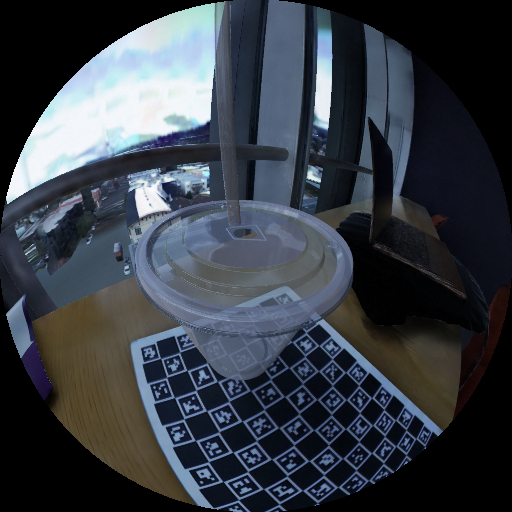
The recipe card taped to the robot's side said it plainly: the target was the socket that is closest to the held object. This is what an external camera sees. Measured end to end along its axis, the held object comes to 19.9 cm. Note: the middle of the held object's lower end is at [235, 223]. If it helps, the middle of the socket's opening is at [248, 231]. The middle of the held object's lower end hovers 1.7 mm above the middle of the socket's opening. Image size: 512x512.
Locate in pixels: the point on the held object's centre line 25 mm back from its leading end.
[230, 173]
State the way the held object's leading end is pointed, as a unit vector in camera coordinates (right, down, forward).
[0.02, 0.73, 0.68]
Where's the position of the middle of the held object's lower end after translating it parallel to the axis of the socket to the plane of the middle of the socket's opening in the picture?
[234, 226]
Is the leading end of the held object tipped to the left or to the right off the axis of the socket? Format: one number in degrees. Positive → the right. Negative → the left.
+5
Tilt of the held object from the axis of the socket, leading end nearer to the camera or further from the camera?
further
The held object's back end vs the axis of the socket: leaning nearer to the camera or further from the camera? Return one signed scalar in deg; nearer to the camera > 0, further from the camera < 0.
+8
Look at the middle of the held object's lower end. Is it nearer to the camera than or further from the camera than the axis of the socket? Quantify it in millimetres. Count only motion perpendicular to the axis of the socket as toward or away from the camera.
5.6 mm further
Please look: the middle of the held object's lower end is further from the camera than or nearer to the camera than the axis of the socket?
further
